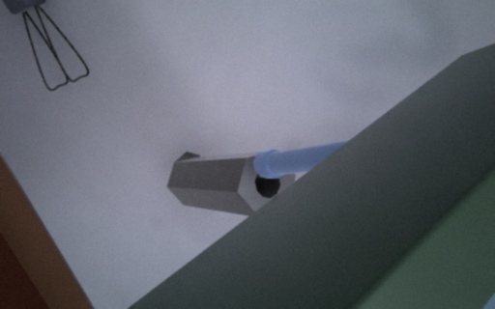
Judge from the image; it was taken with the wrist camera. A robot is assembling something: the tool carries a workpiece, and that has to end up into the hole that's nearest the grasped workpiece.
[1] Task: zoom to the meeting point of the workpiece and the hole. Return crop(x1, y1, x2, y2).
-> crop(220, 110, 340, 230)
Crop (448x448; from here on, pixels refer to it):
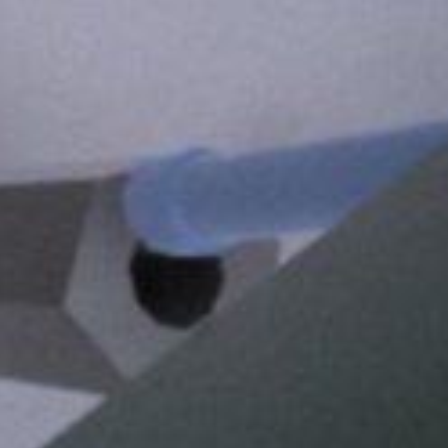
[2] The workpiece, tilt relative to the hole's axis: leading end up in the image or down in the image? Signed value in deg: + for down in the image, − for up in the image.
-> +1.7
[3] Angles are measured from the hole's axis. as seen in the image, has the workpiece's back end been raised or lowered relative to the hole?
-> it's been raised.
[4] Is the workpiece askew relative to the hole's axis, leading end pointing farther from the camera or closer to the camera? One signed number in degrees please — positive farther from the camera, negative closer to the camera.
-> +5.3
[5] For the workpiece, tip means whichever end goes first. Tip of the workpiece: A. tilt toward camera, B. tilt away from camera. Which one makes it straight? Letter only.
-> A
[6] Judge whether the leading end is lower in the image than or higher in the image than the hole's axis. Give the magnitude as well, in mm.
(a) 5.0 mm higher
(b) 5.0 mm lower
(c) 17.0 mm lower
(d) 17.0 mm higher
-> a
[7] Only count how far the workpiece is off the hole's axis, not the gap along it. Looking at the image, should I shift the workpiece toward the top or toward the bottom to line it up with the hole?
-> Shift it toward the bottom of the image.
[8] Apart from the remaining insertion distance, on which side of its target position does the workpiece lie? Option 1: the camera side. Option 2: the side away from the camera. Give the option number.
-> 1
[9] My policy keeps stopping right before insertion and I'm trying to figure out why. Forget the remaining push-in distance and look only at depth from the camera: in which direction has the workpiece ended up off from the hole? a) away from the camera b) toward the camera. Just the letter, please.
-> b
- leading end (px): (163, 205)
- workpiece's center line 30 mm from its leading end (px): (370, 181)
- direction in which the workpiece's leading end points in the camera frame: [-0.36, 0.07, 0.93]
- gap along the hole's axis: 4.2 mm
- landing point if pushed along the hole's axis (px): (136, 206)
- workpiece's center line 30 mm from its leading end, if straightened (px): (412, 196)
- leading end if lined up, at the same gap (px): (203, 275)
